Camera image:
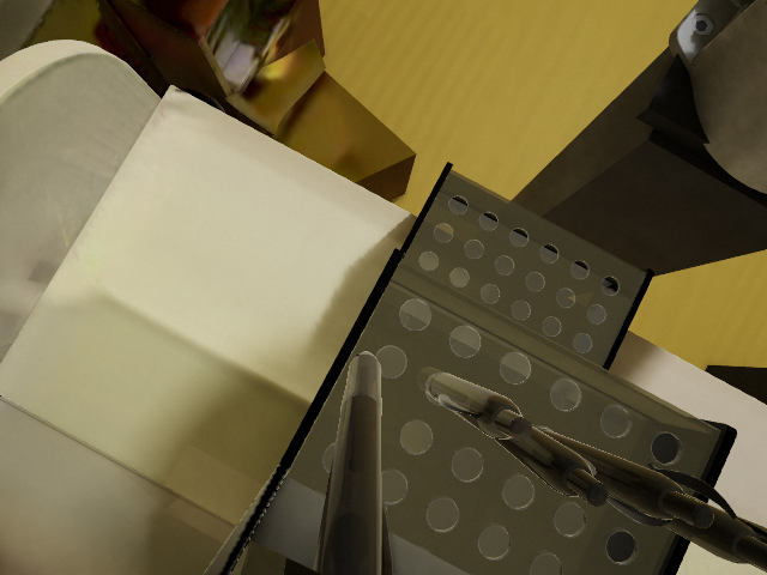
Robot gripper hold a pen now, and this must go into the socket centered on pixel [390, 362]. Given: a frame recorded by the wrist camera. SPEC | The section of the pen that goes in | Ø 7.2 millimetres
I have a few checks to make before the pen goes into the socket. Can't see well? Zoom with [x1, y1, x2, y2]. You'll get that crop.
[270, 280, 410, 420]
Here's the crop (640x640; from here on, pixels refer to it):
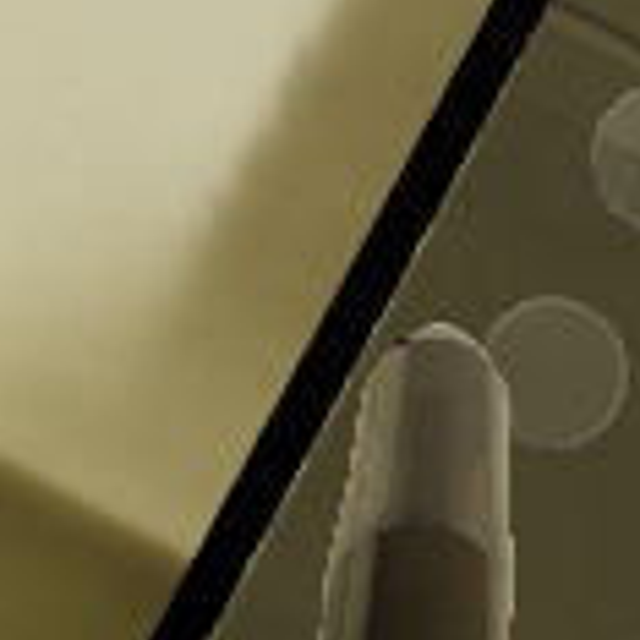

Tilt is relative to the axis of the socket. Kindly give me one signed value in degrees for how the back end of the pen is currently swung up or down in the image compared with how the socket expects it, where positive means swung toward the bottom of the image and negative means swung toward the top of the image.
+15°

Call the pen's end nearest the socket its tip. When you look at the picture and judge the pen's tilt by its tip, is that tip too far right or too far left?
The tip is too far right.

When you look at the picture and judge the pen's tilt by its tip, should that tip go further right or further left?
The tip should go further left.

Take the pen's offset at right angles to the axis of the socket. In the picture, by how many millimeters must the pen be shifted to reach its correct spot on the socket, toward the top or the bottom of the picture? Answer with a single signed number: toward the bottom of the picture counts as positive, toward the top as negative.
+2.4 mm
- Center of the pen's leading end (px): (440, 342)
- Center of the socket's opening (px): (553, 373)
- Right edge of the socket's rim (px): (623, 373)
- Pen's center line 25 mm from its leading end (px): (431, 445)
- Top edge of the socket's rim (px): (553, 302)
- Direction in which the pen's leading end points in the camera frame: [0.00, -0.17, 0.99]
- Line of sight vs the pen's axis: 16°

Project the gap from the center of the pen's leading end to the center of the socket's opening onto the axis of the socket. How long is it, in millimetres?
Can't tell exactly from nearly end-on: roughly 0 to 14 mm. A look from the side would settle it.
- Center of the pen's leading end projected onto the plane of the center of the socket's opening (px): (440, 342)
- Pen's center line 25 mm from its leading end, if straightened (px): (443, 348)
